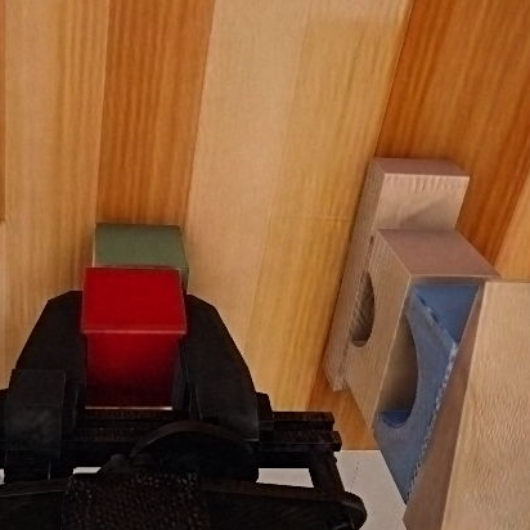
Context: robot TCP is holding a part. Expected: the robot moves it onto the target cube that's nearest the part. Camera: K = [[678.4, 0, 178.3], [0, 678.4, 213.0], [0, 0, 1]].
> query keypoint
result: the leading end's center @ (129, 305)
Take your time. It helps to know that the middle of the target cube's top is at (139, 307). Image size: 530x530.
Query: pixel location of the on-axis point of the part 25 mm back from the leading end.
(131, 361)
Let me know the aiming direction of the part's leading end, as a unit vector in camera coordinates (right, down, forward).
[-0.08, -0.51, 0.86]
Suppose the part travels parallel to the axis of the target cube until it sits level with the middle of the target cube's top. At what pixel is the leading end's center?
(129, 301)
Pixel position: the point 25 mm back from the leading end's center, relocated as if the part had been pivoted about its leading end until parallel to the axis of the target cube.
(133, 357)
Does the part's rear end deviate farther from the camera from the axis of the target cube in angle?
Yes
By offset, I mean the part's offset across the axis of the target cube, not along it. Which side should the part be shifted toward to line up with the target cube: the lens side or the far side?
the far side
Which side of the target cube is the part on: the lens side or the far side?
the lens side
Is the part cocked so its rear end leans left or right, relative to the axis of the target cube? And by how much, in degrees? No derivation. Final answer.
Left, 1.6°
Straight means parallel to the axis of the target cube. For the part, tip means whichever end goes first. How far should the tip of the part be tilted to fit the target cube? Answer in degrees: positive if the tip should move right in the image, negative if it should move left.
-1.6°
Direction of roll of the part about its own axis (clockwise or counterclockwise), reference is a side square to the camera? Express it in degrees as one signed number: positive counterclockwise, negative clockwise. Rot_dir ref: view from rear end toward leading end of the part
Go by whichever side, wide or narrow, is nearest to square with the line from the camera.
-4.3
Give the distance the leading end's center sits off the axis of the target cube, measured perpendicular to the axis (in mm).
3.7 mm
